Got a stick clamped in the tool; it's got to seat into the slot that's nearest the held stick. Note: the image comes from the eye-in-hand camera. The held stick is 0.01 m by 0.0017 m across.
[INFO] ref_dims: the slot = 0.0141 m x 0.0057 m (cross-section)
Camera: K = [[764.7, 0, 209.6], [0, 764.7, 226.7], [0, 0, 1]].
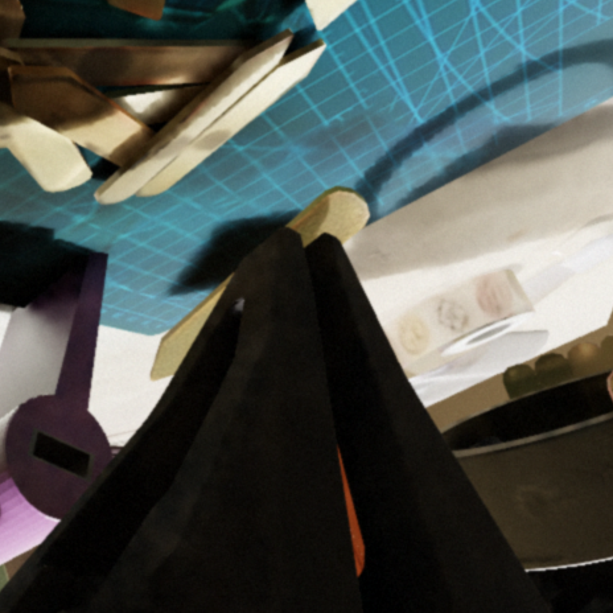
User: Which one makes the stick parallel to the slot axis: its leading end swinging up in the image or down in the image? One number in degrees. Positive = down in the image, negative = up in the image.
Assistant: -7
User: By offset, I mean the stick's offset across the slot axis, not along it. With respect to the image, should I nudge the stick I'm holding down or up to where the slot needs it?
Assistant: down
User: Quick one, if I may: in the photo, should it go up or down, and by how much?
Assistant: Down, 3.6 mm
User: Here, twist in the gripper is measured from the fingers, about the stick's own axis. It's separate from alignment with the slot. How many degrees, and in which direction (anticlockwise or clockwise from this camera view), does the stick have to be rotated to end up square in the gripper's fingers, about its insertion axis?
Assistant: 5°, clockwise
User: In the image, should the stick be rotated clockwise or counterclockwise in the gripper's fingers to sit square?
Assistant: clockwise
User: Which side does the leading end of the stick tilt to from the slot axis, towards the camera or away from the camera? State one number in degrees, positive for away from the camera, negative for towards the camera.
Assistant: -8
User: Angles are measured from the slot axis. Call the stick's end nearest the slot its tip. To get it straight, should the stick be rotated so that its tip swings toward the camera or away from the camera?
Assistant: Away from the camera
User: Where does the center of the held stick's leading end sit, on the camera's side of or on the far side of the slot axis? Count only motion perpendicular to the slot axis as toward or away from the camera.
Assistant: far side
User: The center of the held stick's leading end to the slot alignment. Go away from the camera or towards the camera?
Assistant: towards
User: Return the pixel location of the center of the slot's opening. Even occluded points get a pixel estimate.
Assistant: [62, 455]
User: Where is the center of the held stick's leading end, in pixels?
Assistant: [151, 377]
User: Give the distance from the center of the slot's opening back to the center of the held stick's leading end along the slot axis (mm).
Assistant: 30.8 mm
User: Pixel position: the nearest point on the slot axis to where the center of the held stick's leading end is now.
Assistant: [150, 399]
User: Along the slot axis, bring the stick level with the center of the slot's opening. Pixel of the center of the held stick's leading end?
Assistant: [64, 434]
